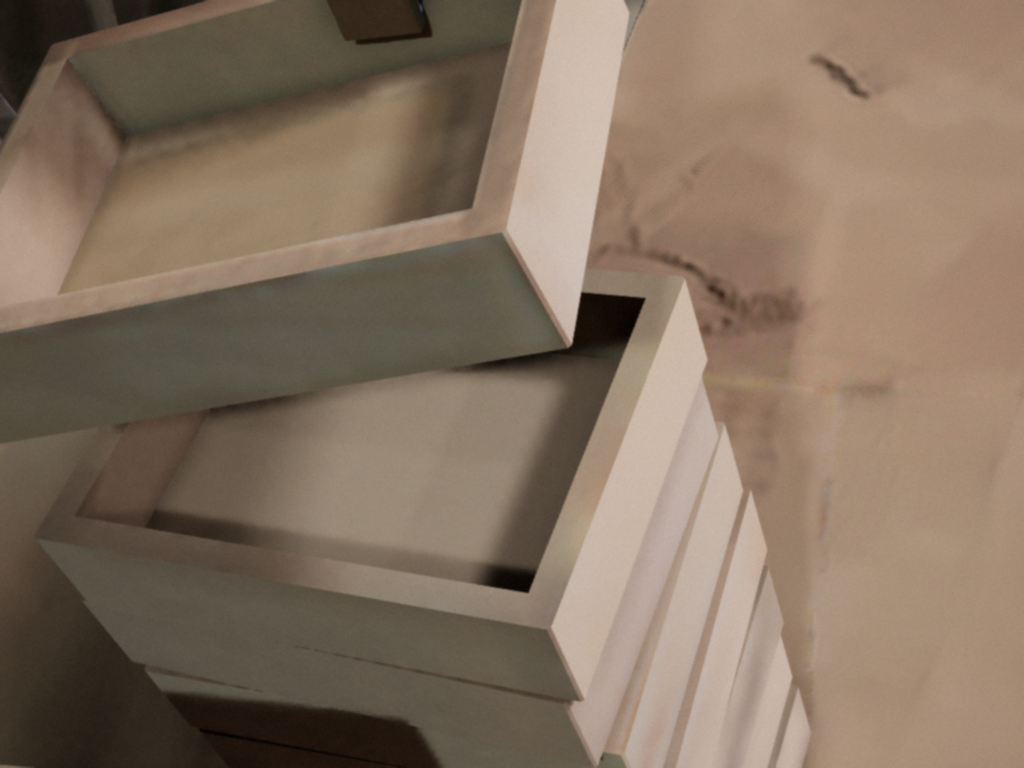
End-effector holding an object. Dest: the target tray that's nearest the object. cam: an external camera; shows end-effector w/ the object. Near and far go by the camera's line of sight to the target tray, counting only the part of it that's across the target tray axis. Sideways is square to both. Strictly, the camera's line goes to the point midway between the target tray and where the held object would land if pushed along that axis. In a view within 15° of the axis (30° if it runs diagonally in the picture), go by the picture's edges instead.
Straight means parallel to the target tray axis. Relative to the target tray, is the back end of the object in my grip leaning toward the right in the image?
No
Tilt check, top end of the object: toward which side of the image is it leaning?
Left
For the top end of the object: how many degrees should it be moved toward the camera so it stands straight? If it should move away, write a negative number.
+5°
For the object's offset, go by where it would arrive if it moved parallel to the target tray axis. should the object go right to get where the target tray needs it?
no
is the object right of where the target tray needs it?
yes
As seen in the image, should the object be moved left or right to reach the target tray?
Left
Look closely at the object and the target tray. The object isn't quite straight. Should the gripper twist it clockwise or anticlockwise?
clockwise
